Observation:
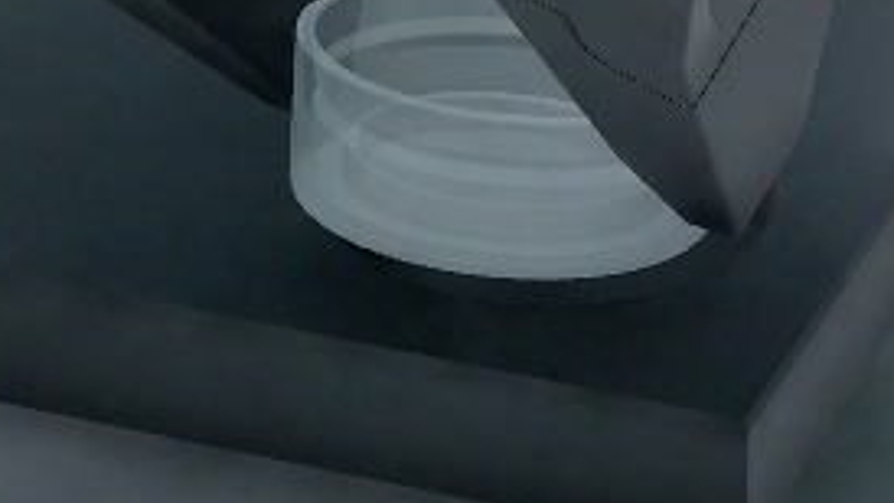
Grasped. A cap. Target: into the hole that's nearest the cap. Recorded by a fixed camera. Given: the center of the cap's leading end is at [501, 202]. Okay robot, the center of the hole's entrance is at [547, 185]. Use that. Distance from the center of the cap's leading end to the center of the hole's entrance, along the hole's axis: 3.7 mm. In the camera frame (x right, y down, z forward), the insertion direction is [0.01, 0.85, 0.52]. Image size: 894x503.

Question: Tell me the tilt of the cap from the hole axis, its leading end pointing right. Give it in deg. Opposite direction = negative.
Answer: -4.5
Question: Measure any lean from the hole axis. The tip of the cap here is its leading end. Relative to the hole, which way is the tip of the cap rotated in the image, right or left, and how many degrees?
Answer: Left, 4.5 degrees
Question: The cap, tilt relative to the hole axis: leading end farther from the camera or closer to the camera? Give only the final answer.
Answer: closer
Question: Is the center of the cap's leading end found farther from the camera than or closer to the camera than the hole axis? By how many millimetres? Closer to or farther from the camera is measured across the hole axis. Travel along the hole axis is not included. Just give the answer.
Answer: 9 mm closer
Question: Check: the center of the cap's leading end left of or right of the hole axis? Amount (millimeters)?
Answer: 3 mm left
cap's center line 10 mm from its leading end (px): [514, 66]
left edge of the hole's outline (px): [316, 183]
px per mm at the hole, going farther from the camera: 7.2
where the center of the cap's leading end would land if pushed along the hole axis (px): [501, 248]
